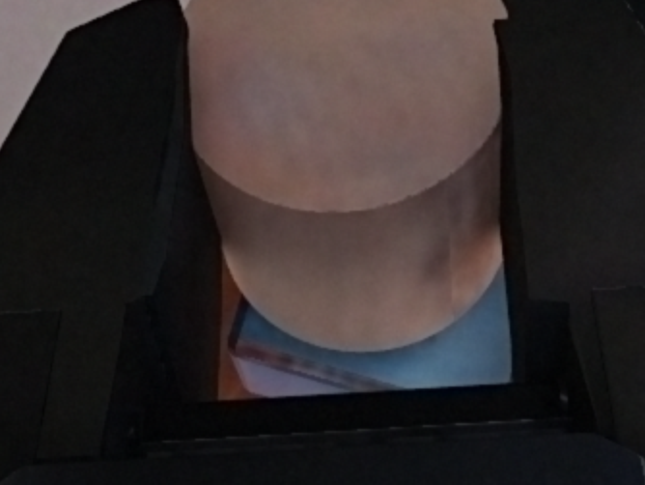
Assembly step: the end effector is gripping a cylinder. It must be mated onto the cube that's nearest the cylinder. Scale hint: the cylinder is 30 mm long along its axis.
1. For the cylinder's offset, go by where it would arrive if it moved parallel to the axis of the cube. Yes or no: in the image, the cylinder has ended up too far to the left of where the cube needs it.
Yes
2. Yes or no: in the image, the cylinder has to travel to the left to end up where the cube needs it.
No
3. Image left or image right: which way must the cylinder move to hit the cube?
Image right
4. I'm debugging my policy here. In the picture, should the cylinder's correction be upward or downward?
Downward
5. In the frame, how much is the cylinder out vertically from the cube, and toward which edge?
2 mm, toward the top edge
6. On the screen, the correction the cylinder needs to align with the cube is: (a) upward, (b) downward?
(b) downward
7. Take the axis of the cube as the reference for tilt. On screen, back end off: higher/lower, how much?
Higher, 12°
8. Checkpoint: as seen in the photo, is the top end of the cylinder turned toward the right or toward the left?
left
